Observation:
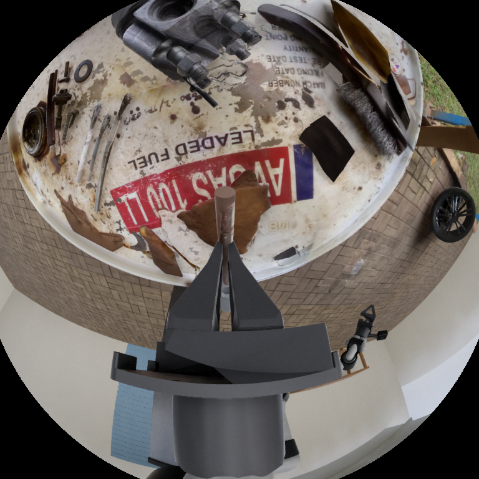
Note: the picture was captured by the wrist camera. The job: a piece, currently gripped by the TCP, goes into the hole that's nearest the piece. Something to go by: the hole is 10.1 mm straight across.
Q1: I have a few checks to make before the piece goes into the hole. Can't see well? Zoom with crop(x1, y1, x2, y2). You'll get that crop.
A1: crop(170, 230, 270, 330)
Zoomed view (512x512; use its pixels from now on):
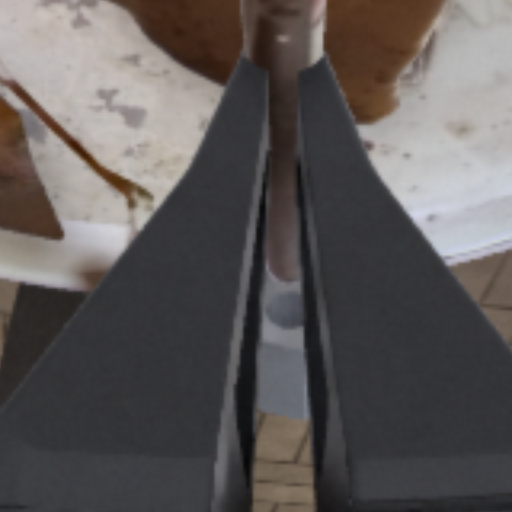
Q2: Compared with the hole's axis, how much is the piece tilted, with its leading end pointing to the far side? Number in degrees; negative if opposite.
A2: 14
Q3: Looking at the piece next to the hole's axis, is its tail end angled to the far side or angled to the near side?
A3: Near side
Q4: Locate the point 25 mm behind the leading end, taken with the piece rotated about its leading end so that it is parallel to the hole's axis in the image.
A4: (285, 176)
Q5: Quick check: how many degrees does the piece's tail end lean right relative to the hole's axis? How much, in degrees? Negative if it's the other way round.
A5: 0
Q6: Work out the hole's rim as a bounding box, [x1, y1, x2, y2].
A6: [266, 291, 313, 329]
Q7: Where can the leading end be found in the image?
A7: (287, 266)
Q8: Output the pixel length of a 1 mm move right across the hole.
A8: 4.8
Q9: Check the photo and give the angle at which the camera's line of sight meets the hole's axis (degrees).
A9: 38
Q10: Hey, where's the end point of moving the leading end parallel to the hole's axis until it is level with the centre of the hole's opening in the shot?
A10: (289, 308)
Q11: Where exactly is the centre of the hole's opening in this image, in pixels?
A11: (290, 310)
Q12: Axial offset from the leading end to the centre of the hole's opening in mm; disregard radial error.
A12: 13.9 mm
